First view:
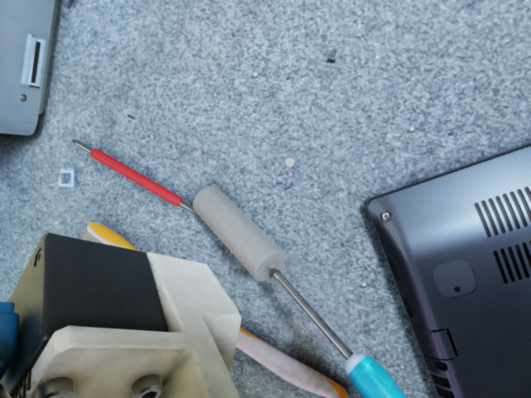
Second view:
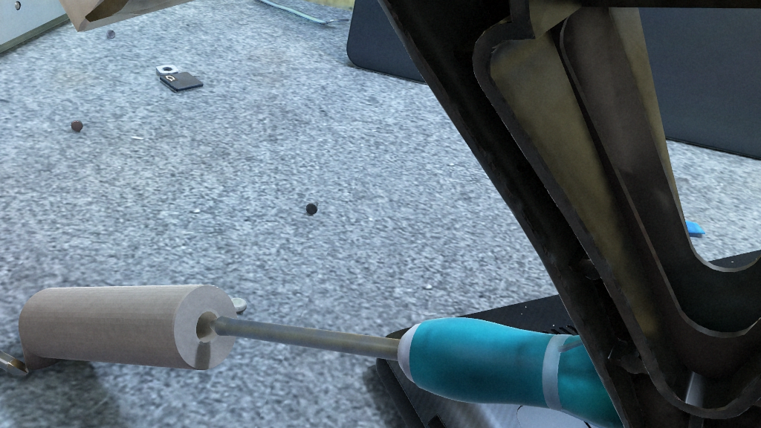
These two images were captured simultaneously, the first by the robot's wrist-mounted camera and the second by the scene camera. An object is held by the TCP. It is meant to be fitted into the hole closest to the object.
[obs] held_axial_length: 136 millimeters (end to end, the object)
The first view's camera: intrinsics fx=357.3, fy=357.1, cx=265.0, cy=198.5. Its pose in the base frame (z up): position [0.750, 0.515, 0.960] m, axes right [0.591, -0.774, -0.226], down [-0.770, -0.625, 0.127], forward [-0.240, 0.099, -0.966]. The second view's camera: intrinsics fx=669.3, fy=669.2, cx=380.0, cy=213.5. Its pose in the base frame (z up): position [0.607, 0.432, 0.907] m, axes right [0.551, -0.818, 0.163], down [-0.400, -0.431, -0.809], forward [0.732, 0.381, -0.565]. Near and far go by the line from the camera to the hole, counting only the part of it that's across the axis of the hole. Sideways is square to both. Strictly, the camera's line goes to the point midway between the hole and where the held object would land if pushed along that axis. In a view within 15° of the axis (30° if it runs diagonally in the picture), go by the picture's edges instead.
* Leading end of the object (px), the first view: (272, 269)
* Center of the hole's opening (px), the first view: (271, 266)
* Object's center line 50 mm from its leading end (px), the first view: (349, 354)
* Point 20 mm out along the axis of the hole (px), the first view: (298, 295)
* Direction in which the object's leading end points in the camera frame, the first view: [-0.61, -0.57, 0.55]
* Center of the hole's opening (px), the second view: (207, 327)
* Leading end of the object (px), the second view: (212, 324)
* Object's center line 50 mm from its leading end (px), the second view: (404, 346)
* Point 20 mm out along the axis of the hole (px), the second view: (274, 329)
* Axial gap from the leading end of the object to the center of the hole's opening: 2.1 mm
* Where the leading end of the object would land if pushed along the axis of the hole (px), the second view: (206, 324)
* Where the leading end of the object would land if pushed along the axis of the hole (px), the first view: (270, 266)
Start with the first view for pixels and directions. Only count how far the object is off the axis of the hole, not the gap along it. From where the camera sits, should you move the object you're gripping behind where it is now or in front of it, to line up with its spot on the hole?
Behind
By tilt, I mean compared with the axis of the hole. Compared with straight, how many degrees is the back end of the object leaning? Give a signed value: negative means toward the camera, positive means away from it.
+3.2°
